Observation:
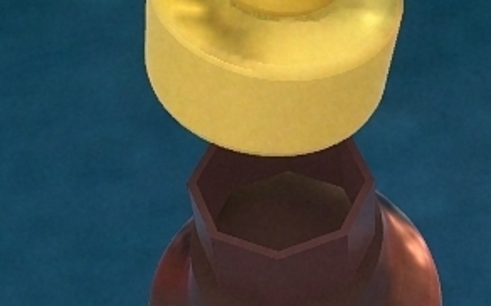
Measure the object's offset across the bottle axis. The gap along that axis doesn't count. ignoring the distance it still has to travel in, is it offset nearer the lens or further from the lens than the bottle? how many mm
further from the lens, 6 mm
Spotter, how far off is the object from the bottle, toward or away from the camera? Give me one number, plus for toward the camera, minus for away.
-6 mm
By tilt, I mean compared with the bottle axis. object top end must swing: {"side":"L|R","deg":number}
{"side":"L","deg":10}
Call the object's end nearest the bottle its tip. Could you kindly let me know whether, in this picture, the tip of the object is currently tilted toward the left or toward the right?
The tip is tilted toward the left.
